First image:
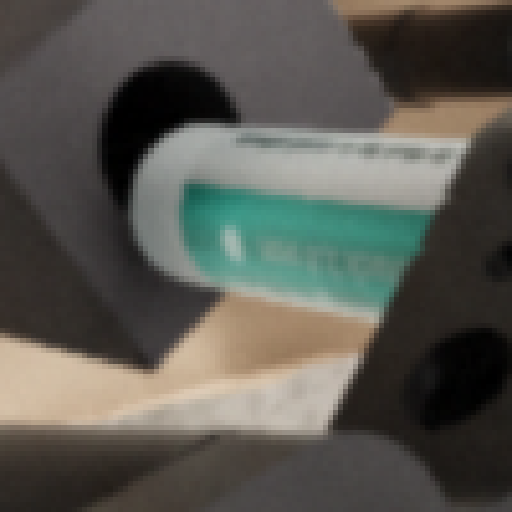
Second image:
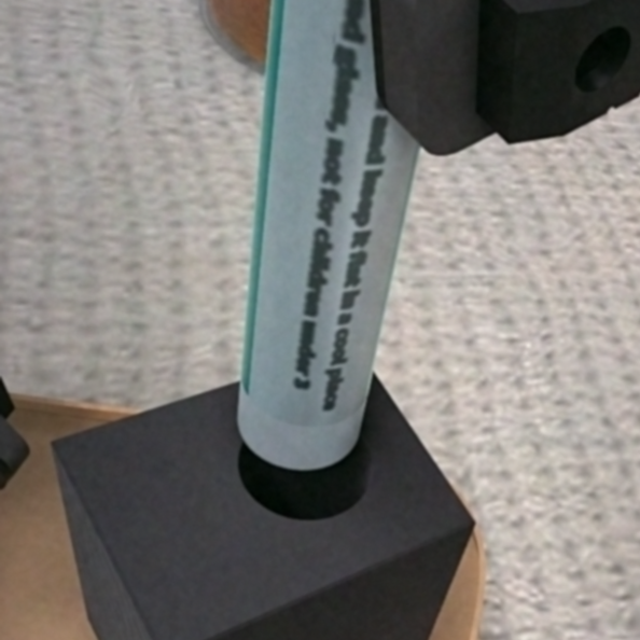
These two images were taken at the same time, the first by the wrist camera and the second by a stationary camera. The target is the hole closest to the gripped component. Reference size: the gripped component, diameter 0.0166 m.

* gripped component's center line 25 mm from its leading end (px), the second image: (318, 296)
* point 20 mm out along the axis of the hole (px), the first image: (291, 146)
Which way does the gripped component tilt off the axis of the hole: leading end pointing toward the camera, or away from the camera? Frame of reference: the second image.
toward
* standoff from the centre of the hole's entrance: 0.8 mm
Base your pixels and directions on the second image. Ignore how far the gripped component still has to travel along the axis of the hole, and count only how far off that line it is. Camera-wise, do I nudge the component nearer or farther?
nearer
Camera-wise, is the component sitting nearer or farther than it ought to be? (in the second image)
farther
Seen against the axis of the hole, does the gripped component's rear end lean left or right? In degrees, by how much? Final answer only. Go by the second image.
1° right
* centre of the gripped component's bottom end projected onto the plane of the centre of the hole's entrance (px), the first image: (192, 202)
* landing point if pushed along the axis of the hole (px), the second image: (298, 427)
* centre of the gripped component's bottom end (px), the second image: (299, 423)
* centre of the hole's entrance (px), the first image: (174, 147)
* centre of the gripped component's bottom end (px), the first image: (195, 202)
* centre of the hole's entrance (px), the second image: (306, 463)
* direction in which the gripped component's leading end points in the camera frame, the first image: [-0.66, 0.03, 0.75]
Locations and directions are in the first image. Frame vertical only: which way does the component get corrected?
Toward the top
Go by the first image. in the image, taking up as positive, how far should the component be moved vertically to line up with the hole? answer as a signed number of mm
+5.8 mm
